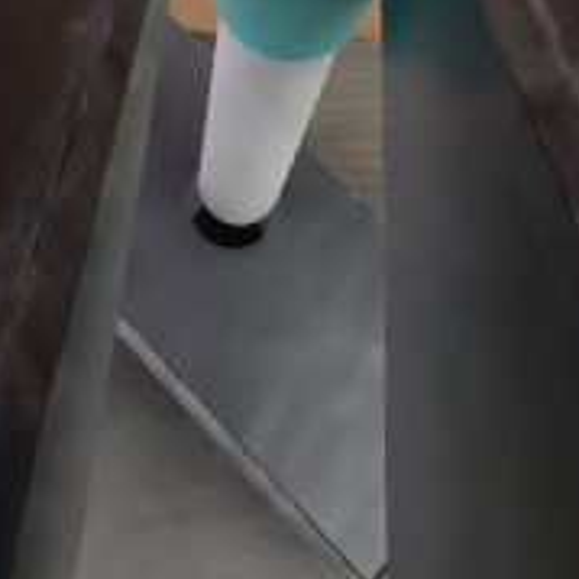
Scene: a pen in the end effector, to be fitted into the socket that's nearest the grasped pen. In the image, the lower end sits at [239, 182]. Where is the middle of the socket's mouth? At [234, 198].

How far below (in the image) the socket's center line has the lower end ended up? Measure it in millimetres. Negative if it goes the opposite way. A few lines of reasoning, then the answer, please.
Lower end at [239, 182], socket at [234, 198]
Gap along the axis ≈ 1.3 mm
Pushed straight in, it lands at [239, 184]
Its miss has a component of 14.1 px toward the top of the picture
Scale that way ≈ 8.77 px/mm
Offset = 14.1 / 8.77 = 1.6 mm
Answer: -1.6

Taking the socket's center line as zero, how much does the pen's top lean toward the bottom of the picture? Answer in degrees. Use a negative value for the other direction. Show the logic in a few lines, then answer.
Lower end at [239, 182]
50 mm back along its center line: [265, 82]
If it were straight, that would be at [263, 88]
The difference has a component of 5.9 px toward the top of the picture
At about 11.17 px/mm, that's 5.9 / 11.17 = 0.5 mm
Its top leans asin(0.5 / 50) = 1° that way, so its lower end points toward the bottom of the picture
Answer: -1

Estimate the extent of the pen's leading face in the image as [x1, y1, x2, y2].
[198, 139, 280, 226]

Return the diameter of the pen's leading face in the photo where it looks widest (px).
88

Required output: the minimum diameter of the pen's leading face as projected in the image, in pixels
81

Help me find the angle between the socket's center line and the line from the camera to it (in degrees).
9
